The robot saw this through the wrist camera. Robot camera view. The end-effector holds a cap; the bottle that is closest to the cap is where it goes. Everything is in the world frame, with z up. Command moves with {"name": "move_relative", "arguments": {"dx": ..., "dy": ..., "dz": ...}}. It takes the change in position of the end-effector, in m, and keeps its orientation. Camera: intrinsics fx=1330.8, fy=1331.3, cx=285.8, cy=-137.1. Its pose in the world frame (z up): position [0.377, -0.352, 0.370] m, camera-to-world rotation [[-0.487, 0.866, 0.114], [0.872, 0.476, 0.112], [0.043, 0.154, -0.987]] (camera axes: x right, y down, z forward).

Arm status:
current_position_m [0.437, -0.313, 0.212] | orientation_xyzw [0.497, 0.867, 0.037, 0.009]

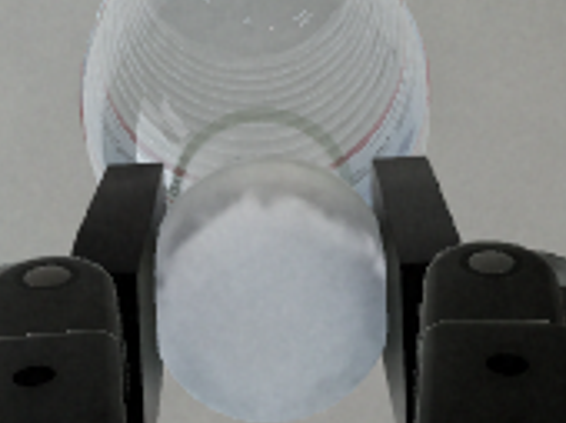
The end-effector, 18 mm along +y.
{"name": "move_relative", "arguments": {"dx": 0.000, "dy": 0.018, "dz": 0.000}}
